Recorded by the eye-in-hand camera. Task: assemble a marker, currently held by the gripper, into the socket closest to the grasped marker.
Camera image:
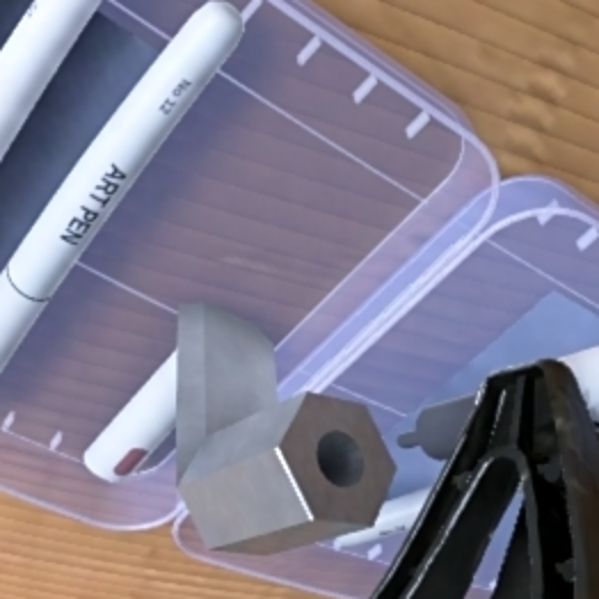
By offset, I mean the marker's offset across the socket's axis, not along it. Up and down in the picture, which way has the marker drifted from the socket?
Down
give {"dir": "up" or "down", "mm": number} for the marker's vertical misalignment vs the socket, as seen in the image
{"dir": "down", "mm": 1}
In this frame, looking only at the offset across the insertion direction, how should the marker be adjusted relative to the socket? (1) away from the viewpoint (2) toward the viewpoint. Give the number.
2
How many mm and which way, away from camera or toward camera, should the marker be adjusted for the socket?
2 mm toward the camera.
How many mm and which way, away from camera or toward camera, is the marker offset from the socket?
2 mm away from the camera.
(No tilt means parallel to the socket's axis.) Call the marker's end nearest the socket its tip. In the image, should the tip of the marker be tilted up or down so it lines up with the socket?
down
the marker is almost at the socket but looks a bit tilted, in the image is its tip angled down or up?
its tip is angled up.
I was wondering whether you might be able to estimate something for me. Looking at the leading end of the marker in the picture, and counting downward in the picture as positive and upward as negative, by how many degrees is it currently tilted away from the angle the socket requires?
-5°
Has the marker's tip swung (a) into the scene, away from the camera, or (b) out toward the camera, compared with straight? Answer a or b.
a
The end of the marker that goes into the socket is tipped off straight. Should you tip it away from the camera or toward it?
toward
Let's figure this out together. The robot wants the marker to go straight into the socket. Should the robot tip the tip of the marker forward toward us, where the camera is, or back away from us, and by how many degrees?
Forward toward us, 4 degrees.
